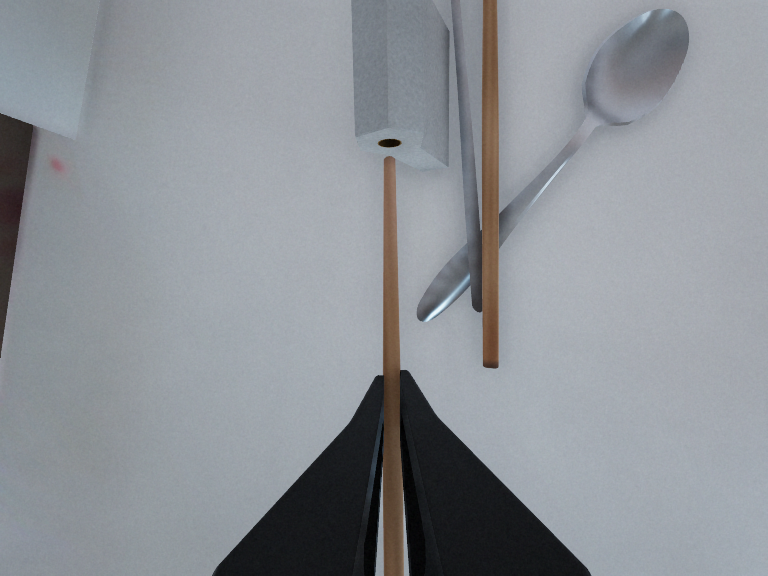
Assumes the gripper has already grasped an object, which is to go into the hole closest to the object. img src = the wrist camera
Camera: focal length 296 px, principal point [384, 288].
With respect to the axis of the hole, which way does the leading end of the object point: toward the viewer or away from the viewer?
Away

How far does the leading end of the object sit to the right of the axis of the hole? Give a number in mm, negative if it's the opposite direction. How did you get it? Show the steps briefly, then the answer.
Leading end at [389, 158], hole at [389, 143]
Gap along the axis ≈ 5.3 mm
Pushed straight in, it lands at [389, 143]
Its miss has a component of 0.4 px to the left
Scale that way ≈ 2.62 px/mm
Offset = 0.4 / 2.62 = 0.2 mm
Answer: -0.2

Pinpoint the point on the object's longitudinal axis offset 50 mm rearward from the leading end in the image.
[390, 288]

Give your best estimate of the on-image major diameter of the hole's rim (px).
22 px

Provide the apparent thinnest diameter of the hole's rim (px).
8 px

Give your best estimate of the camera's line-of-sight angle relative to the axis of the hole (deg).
70°

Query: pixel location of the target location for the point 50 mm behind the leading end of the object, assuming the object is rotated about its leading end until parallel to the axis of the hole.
[391, 287]

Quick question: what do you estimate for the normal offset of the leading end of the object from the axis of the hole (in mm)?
0.3 mm
